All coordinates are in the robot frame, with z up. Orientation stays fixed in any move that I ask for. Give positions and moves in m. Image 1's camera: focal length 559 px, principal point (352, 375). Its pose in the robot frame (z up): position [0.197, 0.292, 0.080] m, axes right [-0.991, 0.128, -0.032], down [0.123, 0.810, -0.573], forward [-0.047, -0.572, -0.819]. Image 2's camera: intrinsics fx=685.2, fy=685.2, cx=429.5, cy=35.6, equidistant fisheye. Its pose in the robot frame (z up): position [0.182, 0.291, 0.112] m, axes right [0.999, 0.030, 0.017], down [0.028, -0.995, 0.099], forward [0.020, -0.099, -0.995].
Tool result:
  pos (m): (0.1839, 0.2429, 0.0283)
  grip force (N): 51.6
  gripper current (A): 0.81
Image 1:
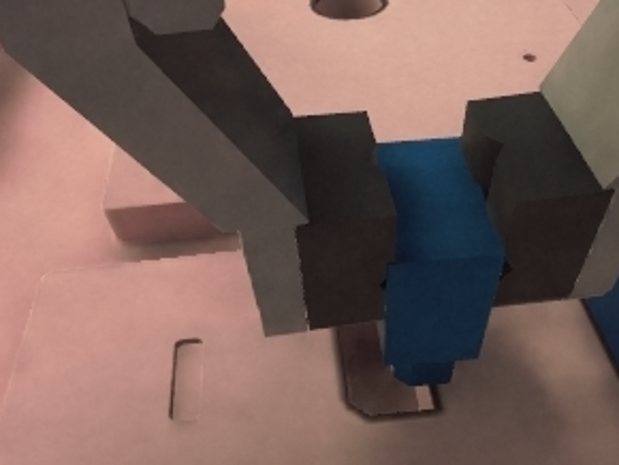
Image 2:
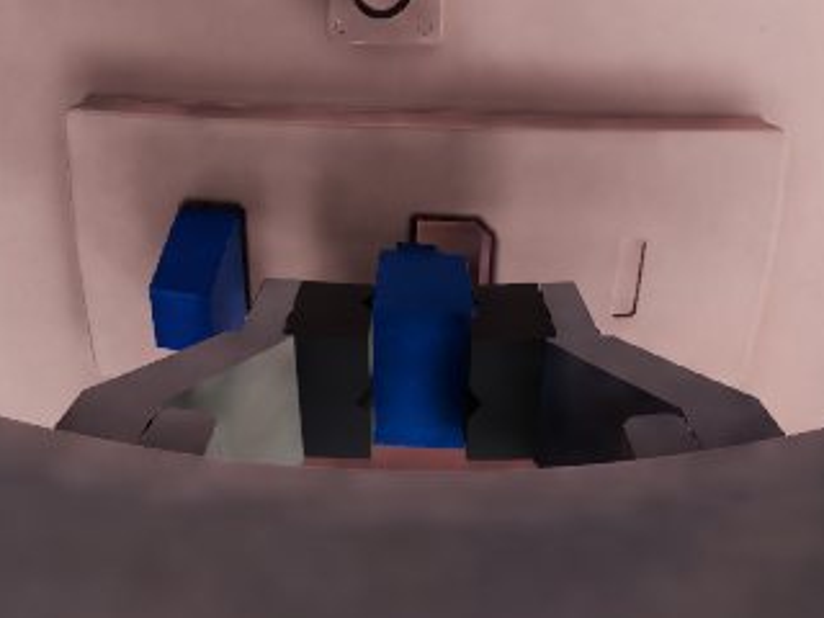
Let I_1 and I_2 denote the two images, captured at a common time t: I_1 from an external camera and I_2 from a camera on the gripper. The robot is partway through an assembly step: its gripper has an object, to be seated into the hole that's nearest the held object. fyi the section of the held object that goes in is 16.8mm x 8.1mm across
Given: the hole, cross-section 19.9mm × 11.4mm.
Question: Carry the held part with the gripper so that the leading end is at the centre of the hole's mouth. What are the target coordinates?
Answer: (0.1889, 0.2448, 0.0281)
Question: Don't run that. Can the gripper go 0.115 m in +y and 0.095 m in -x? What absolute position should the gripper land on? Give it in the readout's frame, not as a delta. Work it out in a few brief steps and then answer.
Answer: Now at (0.1839, 0.2429, 0.0283)
Move by (-0.0950, 0.1150, 0.0000)
x: 0.1839 - 0.0950 = 0.0889
y: 0.2429 + 0.1150 = 0.3579
z: 0.0283 + 0.0000 = 0.0283
So: (0.0889, 0.3579, 0.0283)
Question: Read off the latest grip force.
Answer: 51.6 N
